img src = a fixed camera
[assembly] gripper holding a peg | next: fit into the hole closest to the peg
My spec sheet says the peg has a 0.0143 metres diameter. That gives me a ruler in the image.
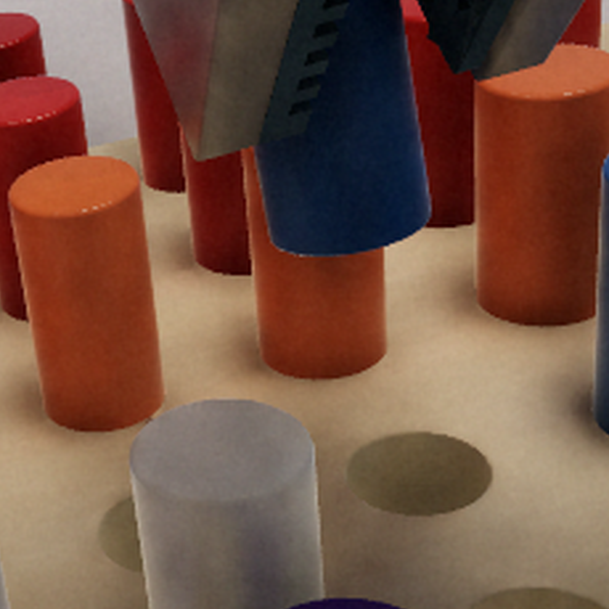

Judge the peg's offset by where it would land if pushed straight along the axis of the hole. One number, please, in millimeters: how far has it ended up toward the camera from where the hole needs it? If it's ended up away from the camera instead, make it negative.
+2.8 mm

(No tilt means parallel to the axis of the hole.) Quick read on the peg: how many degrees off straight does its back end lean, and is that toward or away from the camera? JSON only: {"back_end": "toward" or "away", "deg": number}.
{"back_end": "away", "deg": 8}

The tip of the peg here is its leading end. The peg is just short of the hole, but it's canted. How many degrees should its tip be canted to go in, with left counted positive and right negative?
+6°

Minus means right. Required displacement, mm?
-5.3 mm

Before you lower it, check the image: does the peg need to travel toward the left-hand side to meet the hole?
No
